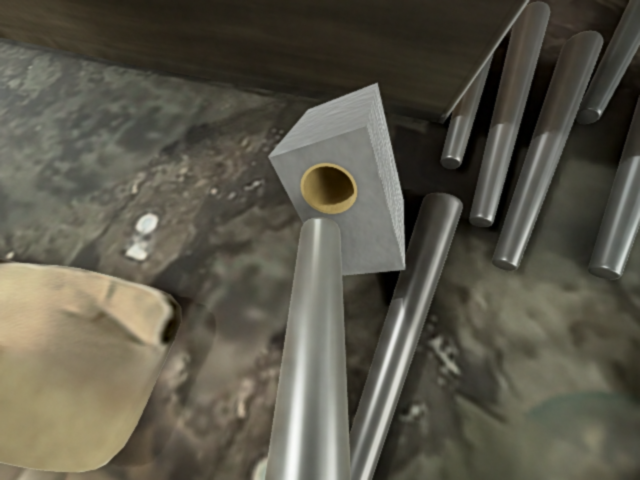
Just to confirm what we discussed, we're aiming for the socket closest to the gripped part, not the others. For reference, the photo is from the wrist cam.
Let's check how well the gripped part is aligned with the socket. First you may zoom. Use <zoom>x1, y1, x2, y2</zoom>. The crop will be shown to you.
<zoom>130, 90, 410, 370</zoom>
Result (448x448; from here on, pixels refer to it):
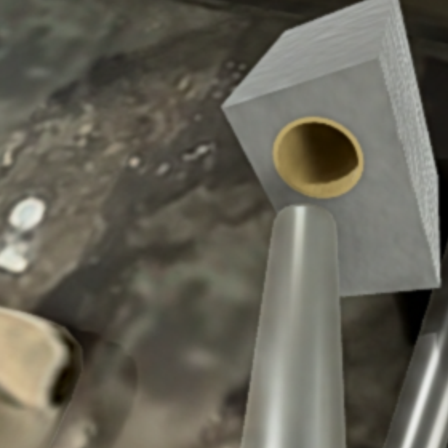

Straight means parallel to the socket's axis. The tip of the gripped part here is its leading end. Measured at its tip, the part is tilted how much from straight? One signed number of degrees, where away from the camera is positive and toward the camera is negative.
-8°

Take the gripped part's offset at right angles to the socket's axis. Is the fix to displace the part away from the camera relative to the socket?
No

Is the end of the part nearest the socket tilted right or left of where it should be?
left
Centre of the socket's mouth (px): [317, 160]
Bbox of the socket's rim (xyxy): [277, 122, 358, 194]
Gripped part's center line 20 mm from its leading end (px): [299, 333]
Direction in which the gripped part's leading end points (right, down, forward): [0.04, -0.80, 0.60]
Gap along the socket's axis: 9 mm
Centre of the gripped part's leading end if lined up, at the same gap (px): [305, 190]
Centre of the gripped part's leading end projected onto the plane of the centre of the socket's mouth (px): [315, 190]
